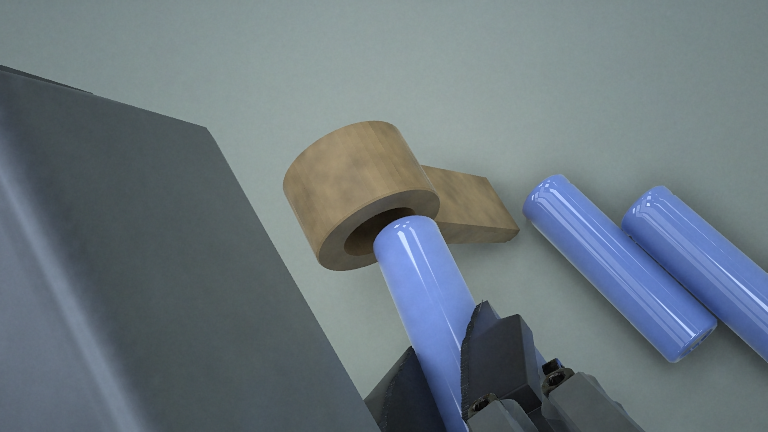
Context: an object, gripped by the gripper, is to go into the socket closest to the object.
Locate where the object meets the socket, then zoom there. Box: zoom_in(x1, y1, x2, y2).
zoom_in(240, 70, 560, 390)
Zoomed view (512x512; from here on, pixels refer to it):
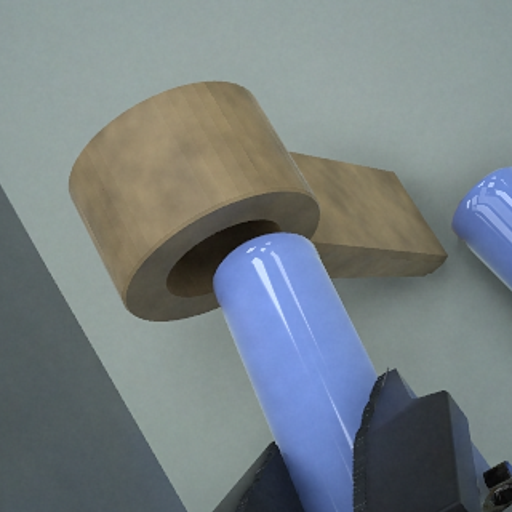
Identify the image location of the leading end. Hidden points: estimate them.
(263, 266)
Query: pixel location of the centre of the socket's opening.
(224, 259)
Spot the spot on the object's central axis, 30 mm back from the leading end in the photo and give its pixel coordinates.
(329, 415)
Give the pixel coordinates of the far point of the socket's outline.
(237, 281)
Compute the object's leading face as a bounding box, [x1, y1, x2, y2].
[211, 228, 314, 303]
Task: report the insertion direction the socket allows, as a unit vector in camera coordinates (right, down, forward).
[-0.44, -0.79, 0.43]
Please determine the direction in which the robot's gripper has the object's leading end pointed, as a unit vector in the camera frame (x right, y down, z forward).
[-0.31, -0.72, 0.62]
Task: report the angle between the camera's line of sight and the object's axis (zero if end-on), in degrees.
53.4°
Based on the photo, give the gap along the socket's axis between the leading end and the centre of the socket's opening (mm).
6 mm
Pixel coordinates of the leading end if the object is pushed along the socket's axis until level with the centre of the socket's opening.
(247, 239)
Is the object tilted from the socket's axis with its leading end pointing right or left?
right
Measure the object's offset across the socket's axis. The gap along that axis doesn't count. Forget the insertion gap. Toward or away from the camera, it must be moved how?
Away from the camera
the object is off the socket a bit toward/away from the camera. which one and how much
toward, 3 mm
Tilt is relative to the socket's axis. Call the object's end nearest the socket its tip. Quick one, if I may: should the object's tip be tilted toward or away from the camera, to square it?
Toward
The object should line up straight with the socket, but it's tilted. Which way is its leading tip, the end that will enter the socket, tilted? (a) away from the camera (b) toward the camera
a
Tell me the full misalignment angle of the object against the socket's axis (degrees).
14.2°
